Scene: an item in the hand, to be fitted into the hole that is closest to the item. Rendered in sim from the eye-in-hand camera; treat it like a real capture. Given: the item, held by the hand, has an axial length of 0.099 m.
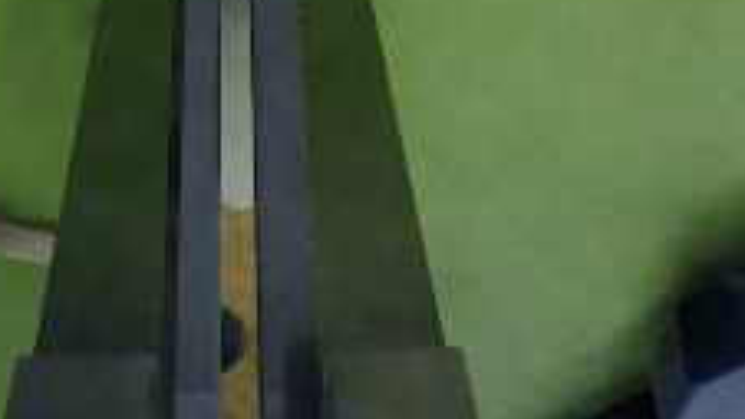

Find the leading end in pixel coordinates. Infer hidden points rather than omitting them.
(239, 192)
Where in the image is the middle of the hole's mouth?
(209, 340)
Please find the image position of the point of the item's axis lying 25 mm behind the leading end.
(236, 48)
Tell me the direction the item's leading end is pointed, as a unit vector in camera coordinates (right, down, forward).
[-0.01, 0.65, 0.76]
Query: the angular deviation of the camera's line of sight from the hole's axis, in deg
24 deg
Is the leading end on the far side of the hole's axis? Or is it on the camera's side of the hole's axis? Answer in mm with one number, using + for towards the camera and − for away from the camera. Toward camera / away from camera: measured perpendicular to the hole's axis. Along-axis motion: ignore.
-6.4
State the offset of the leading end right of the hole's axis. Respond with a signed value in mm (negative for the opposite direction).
+4.3
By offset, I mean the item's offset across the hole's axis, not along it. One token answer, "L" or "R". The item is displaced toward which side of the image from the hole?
R
